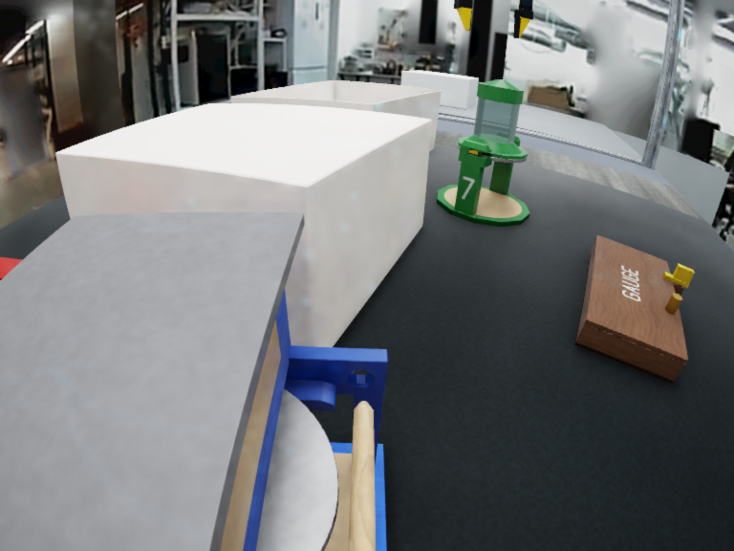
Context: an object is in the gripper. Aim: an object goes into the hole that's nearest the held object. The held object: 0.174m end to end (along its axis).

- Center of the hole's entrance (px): (361,378)
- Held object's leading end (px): (363,403)
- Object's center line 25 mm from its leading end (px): (363,446)
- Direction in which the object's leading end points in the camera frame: [0.00, -0.37, 0.93]
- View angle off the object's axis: 41°
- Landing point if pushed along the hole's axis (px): (363,382)

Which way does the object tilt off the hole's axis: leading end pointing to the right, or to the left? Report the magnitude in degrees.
0°

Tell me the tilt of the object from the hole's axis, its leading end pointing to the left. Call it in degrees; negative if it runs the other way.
0

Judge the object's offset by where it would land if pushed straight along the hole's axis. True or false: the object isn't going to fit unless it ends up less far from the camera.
True

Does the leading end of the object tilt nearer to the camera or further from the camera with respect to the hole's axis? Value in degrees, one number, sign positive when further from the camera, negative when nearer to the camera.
+12

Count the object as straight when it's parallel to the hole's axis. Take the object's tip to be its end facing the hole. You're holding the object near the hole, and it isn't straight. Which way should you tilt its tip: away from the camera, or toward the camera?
toward
